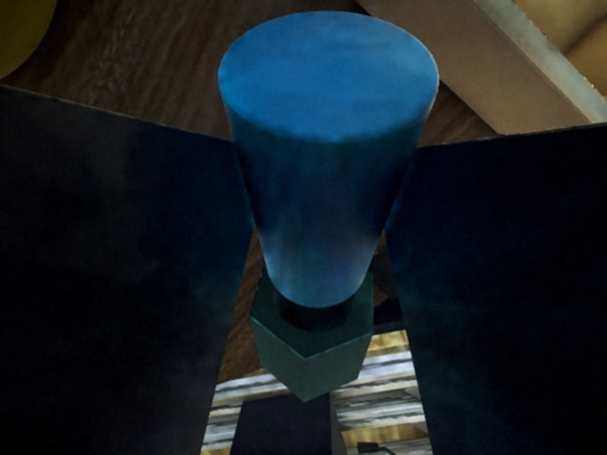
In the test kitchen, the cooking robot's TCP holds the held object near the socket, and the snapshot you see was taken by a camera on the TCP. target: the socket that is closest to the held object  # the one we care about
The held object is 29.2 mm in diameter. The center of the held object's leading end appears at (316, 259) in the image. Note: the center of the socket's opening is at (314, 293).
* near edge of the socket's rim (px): (312, 331)
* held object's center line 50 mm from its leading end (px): (324, 122)
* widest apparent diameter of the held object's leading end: 100 px
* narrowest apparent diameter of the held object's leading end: 90 px
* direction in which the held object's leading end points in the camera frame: [0.01, 0.52, 0.85]
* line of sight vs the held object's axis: 26°
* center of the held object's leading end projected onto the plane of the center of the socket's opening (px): (314, 308)

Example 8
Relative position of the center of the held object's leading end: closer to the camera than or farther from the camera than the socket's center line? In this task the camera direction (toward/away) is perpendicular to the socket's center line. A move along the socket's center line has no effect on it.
closer

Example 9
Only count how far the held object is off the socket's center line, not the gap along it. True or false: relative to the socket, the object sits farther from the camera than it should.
False

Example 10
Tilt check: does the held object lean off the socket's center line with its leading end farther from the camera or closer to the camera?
farther

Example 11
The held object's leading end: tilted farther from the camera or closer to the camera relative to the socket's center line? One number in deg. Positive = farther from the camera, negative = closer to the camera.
13

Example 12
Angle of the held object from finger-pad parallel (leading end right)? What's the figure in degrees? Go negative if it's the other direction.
1
